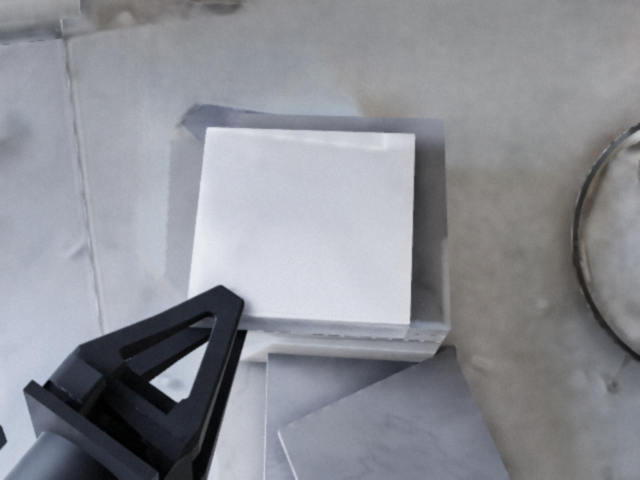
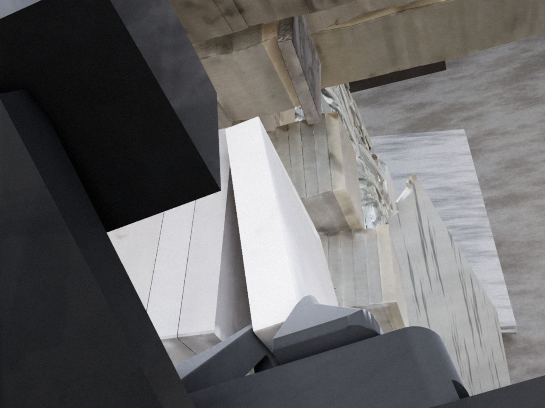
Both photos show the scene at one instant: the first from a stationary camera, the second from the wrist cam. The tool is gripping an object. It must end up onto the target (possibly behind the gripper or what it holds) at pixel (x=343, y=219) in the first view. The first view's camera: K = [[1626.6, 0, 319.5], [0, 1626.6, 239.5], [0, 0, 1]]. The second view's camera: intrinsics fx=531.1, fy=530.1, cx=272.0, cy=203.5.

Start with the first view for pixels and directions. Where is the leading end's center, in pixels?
(302, 235)

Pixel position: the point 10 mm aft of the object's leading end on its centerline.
(303, 225)

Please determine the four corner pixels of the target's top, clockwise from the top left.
(238, 111), (450, 118), (450, 330), (231, 324)

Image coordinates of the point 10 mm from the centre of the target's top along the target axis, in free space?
(344, 213)

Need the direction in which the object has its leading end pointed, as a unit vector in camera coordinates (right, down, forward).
[-0.06, 0.44, 0.90]

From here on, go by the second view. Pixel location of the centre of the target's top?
(268, 275)

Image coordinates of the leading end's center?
(280, 275)

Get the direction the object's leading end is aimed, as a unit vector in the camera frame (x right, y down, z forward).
[-0.93, 0.33, 0.16]

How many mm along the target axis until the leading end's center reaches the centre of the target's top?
12.9 mm

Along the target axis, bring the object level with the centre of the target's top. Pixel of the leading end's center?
(252, 279)

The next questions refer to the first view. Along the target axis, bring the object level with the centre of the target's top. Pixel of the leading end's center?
(301, 242)

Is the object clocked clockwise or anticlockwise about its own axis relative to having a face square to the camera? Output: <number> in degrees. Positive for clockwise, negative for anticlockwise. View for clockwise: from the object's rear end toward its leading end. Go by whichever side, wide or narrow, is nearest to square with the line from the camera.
-3

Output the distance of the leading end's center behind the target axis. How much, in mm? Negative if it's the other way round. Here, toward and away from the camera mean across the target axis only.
-14.9

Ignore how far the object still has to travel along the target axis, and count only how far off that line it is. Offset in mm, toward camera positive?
14.9 mm

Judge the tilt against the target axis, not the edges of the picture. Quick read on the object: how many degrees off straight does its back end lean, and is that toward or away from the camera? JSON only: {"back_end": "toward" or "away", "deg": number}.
{"back_end": "away", "deg": 11}

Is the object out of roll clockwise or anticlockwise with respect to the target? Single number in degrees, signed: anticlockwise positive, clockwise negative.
-1

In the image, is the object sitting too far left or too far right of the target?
Left

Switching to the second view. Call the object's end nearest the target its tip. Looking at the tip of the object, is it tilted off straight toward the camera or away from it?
Toward

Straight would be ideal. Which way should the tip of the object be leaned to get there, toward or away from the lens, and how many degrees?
Away from the lens, 6°
